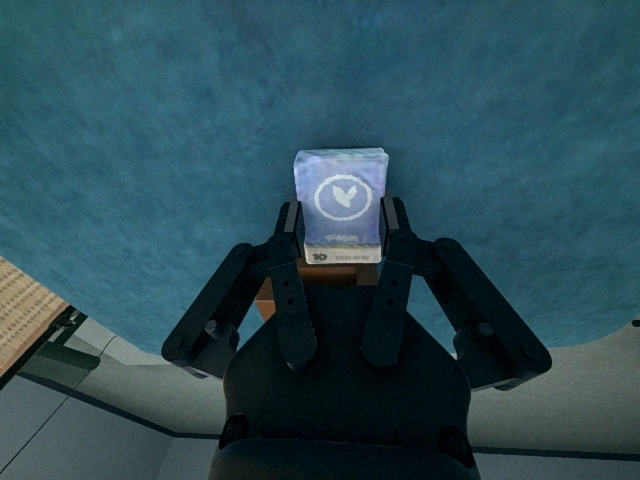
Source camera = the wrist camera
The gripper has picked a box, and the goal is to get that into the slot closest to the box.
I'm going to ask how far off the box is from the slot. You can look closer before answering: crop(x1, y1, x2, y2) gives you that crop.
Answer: crop(190, 110, 430, 350)
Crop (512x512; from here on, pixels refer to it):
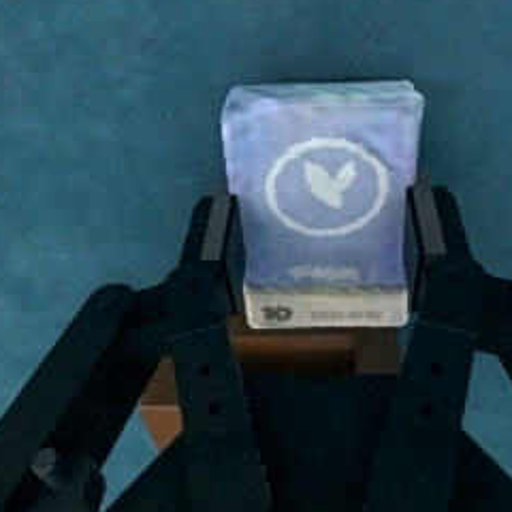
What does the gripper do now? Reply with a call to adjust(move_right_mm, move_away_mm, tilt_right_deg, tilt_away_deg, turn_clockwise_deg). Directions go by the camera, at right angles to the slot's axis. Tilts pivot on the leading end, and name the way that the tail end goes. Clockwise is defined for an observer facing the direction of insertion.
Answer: adjust(-18.4, 4.0, -2, -7, 0)
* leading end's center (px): [324, 311]
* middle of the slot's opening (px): [280, 361]
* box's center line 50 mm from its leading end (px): [320, 177]
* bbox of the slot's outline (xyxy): [206, 334, 357, 388]
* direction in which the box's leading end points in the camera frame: [0.07, 0.83, 0.55]
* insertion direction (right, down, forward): [0.10, 0.75, 0.65]
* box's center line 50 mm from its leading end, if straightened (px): [317, 188]
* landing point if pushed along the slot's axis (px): [327, 364]
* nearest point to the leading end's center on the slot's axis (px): [272, 308]
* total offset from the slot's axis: 18.8 mm
